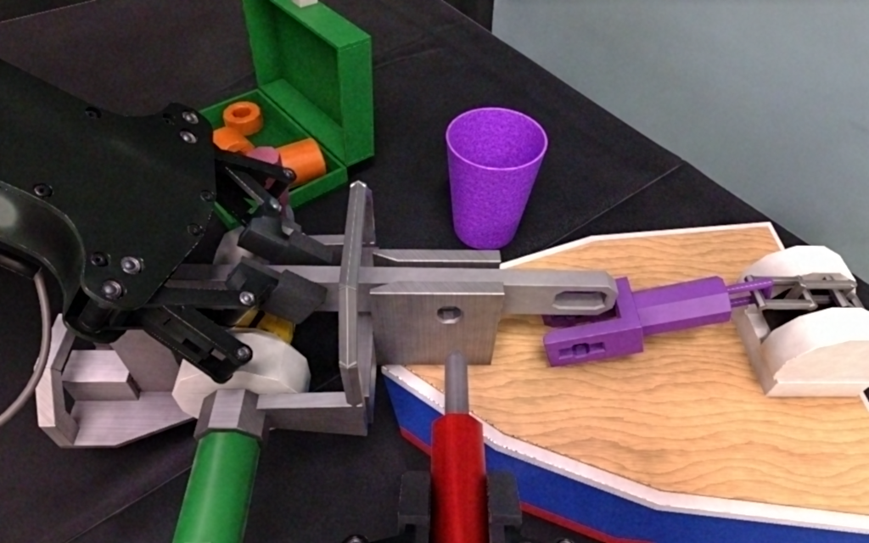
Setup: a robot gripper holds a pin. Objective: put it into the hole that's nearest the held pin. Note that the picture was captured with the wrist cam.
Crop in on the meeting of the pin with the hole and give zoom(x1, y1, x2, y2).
zoom(380, 280, 530, 430)
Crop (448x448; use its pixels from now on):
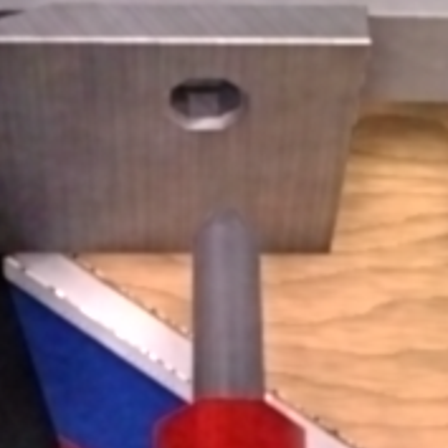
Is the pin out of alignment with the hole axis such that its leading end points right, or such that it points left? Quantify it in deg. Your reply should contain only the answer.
0.8° right
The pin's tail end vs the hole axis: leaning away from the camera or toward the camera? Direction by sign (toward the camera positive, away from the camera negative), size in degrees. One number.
11.9
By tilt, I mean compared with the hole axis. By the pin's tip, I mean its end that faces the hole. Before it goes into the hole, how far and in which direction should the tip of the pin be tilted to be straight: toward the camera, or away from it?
11.9° toward the camera
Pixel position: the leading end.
(225, 217)
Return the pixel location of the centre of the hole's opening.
(206, 103)
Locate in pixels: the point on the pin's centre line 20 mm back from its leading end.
(227, 345)
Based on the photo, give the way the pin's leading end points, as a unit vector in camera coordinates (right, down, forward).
[0.02, -0.62, 0.78]
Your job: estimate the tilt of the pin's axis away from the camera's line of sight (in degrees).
46.3
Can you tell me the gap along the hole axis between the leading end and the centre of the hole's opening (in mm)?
17.4
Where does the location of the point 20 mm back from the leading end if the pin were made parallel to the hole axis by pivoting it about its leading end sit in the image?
(230, 365)
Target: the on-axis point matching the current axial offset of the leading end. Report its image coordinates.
(209, 218)
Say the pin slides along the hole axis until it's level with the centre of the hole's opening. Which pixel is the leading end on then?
(221, 102)
